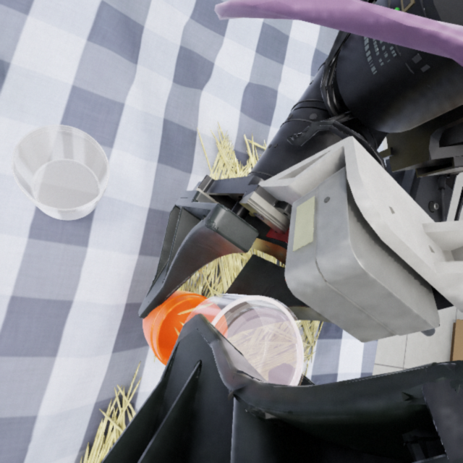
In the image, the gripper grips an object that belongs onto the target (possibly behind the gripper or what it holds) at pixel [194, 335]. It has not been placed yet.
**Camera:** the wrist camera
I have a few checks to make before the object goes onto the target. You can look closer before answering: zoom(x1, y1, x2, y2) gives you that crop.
zoom(120, 260, 290, 430)
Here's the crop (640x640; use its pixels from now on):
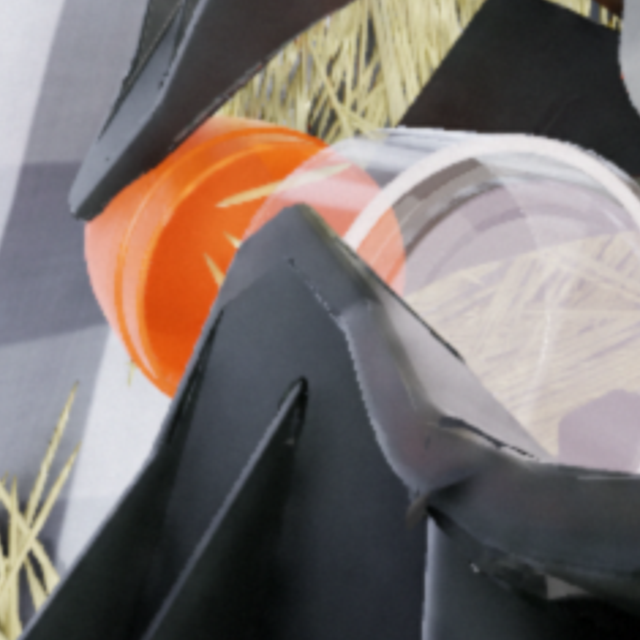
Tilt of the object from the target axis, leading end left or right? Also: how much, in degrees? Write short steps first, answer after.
Leading end at (395, 316)
30 mm back along its center line: (521, 369)
If it were straight, that would be at (514, 389)
The difference has a component of 7.2 px right
At about 8.2 px/mm, that's 7.2 / 8.2 = 0.9 mm
Its tail end leans asin(0.9 / 30) = 2° that way, so its leading end points left
=> Left, 2°
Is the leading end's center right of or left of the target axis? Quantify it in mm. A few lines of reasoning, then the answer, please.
Leading end at (395, 316), target at (278, 285)
Gap along the axis ≈ 38.1 mm
Pushed straight on, it lands at (293, 254)
Its miss has a component of 14.8 px right
Scale that way ≈ 6.05 px/mm
Offset = 14.8 / 6.05 = 2.4 mm
=> Right, 2.4 mm
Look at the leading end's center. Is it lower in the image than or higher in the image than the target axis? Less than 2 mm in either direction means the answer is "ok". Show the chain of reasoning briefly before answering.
Leading end at (395, 316), target at (278, 285)
Gap along the axis ≈ 38.1 mm
Pushed straight on, it lands at (293, 254)
Its miss has a component of 29.3 px up in the image
Scale that way ≈ 6.47 px/mm
Offset = 29.3 / 6.47 = 4.5 mm
=> Higher
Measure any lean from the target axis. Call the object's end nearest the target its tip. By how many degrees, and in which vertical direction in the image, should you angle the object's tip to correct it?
4° up
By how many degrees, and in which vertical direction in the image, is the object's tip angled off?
4° down
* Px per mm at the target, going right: 6.1
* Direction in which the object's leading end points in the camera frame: [-0.47, 0.13, 0.88]
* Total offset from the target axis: 5.2 mm
